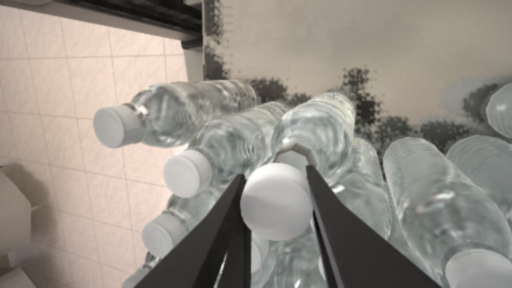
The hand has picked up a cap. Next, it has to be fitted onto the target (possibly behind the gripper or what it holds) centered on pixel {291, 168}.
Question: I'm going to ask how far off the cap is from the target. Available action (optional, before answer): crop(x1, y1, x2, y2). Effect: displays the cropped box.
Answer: crop(210, 110, 350, 250)
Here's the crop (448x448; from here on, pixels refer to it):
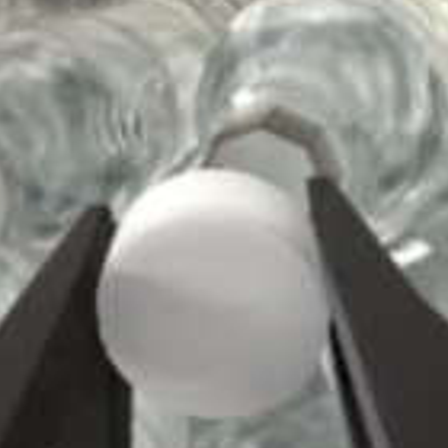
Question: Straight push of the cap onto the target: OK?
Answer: No. Tilt the cap's back end 13° left, pivoting on its leading end. Move the cap 1.6 mm up in the image. Then slide it straight on.
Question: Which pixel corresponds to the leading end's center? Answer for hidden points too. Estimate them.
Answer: [216, 267]
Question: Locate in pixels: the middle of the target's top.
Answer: [262, 188]
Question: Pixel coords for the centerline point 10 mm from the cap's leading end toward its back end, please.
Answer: [212, 304]
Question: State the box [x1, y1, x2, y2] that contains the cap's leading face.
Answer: [112, 168, 323, 360]
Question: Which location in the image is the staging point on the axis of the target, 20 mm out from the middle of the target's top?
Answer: [230, 234]
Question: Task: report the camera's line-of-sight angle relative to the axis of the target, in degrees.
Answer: 23
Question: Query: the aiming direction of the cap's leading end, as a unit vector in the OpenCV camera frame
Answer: [0.13, -0.27, 0.95]
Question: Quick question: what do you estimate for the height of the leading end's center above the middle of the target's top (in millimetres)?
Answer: 27.7
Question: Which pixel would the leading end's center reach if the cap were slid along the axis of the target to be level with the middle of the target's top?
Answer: [263, 198]
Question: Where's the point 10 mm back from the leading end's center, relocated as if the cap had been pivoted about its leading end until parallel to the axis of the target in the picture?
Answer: [193, 300]
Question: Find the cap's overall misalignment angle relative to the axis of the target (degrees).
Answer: 13
